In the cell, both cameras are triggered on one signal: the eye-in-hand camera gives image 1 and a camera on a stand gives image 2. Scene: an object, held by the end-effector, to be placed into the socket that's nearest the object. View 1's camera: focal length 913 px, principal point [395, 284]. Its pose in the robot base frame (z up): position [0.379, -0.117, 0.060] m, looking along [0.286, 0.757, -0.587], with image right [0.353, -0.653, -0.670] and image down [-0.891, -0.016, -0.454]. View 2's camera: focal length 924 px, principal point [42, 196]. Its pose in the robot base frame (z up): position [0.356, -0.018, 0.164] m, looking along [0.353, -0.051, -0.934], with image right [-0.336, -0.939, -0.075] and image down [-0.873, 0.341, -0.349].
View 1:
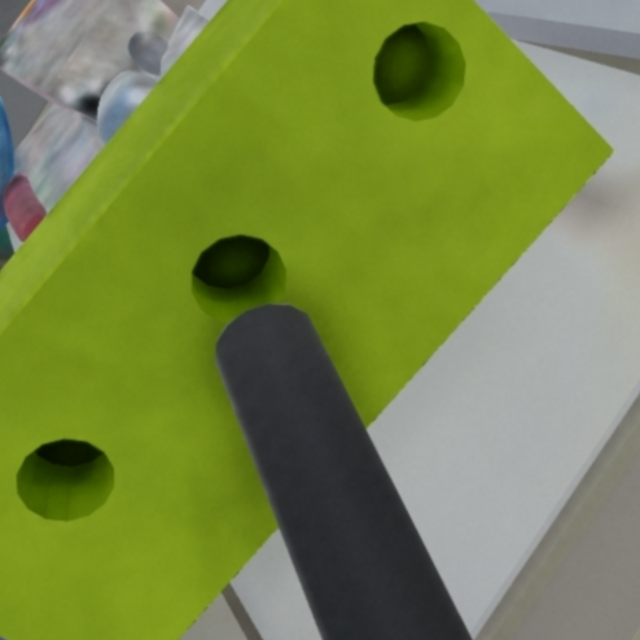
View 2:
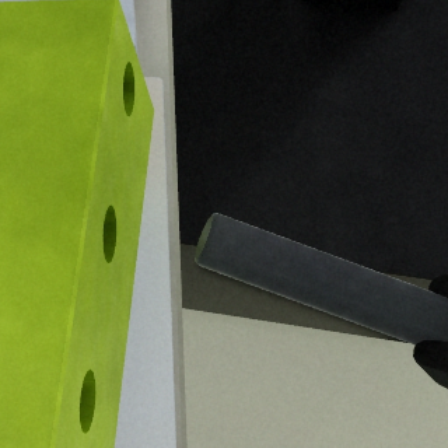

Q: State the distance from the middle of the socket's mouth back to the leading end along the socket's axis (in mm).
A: 15.6

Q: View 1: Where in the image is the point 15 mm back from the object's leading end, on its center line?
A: [321, 469]

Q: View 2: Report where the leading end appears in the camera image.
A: [203, 237]

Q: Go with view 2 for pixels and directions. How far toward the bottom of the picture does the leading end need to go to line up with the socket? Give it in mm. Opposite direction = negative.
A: 0.1

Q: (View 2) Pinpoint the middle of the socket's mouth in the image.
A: [110, 234]

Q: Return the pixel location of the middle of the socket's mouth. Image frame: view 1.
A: [239, 280]

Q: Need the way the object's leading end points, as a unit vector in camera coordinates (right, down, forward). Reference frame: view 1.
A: [-0.40, -0.65, 0.65]

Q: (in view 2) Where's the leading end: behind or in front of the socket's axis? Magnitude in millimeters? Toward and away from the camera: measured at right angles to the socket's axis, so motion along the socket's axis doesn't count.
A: 0.2 mm behind

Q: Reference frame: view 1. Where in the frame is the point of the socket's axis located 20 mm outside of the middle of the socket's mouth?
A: [267, 357]

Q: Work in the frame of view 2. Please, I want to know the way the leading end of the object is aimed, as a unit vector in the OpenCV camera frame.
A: [-0.94, -0.34, 0.01]

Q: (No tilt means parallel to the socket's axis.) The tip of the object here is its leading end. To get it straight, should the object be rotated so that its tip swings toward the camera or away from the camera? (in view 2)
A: Away from the camera

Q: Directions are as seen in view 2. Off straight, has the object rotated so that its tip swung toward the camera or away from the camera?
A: Toward the camera

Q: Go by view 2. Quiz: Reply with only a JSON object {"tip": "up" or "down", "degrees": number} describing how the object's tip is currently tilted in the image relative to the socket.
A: {"tip": "up", "degrees": 18}

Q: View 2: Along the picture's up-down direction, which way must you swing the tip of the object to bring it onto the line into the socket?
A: Downward

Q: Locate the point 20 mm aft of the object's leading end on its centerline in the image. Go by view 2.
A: [319, 280]

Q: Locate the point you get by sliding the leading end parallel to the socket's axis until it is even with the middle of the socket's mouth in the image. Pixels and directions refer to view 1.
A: [241, 280]

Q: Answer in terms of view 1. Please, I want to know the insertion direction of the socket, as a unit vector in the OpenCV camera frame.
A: [-0.27, -0.32, 0.91]

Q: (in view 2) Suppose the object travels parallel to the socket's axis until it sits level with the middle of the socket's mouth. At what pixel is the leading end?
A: [110, 233]

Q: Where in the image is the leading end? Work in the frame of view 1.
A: [262, 337]
